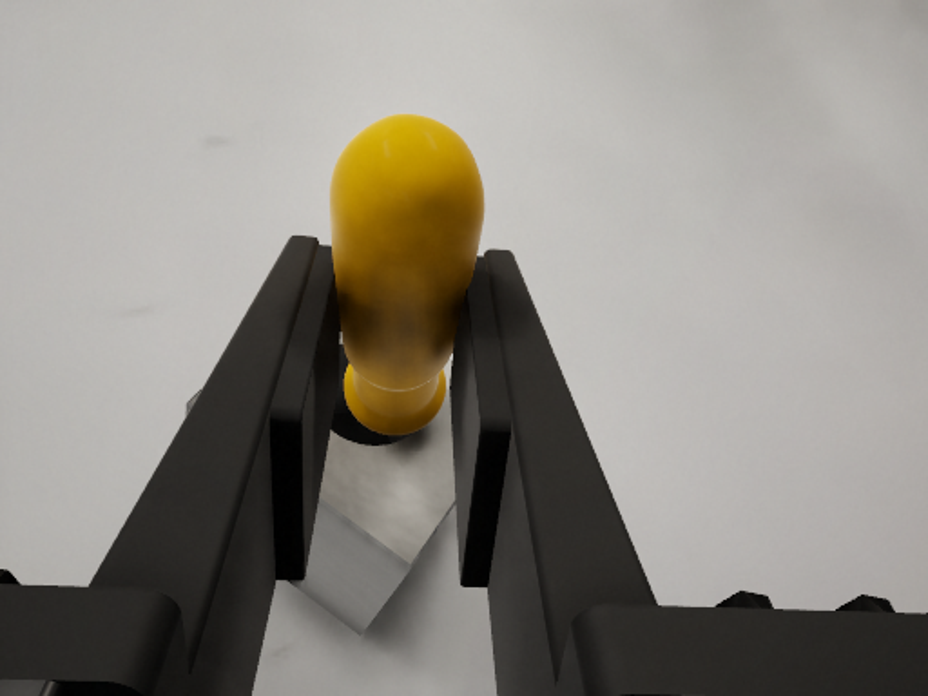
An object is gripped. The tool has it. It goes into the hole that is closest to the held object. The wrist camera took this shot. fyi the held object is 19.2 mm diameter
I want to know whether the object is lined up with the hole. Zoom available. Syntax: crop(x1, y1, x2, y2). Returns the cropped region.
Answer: crop(120, 80, 580, 540)
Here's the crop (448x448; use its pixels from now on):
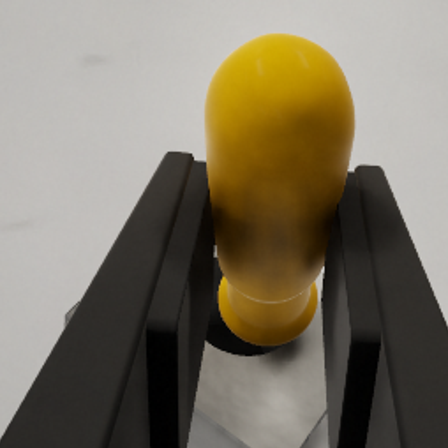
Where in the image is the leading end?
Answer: (268, 300)
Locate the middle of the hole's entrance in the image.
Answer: (244, 302)
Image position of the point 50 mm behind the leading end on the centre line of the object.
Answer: (276, 183)
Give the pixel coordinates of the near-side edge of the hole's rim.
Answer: (223, 351)
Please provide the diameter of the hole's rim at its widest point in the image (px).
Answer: 118 px
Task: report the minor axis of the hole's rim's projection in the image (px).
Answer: 101 px
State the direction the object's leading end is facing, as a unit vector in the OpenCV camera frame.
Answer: [-0.10, 0.37, 0.92]
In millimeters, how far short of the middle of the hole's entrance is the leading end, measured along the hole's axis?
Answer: 2.4 mm
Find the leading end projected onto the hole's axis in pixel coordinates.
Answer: (246, 296)
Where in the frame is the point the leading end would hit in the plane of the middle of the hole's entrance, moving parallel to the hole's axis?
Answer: (265, 306)
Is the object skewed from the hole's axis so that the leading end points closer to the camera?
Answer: No
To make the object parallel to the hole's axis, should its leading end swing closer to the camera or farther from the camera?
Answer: Closer
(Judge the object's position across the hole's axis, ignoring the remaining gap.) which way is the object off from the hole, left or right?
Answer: right
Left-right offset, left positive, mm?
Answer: -4.2 mm
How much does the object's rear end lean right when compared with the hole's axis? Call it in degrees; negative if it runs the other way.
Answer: -7
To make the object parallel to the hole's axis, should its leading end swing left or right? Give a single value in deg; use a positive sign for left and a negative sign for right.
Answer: +7
